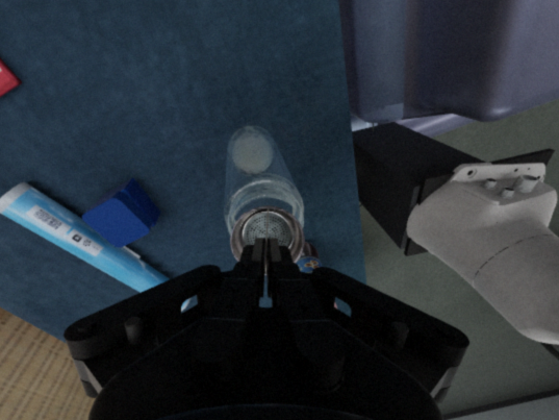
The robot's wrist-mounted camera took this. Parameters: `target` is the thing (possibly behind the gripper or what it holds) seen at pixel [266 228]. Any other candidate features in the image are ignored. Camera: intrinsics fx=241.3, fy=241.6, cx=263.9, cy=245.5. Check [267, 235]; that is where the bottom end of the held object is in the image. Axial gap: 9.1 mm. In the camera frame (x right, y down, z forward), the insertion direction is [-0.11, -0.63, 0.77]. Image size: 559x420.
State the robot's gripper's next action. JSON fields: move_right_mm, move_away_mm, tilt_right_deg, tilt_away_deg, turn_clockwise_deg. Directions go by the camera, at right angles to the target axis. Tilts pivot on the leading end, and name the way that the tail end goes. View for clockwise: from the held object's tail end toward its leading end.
{"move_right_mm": 0.9, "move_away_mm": 0.1, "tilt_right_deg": 3, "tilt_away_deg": 17, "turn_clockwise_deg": 0}
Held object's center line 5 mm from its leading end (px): [267, 237]
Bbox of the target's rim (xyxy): [233, 198, 299, 254]
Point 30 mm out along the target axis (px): [272, 253]
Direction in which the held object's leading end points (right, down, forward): [0.00, -0.38, 0.92]
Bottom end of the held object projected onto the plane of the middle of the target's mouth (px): [265, 228]
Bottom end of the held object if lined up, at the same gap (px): [268, 235]
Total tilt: 18°
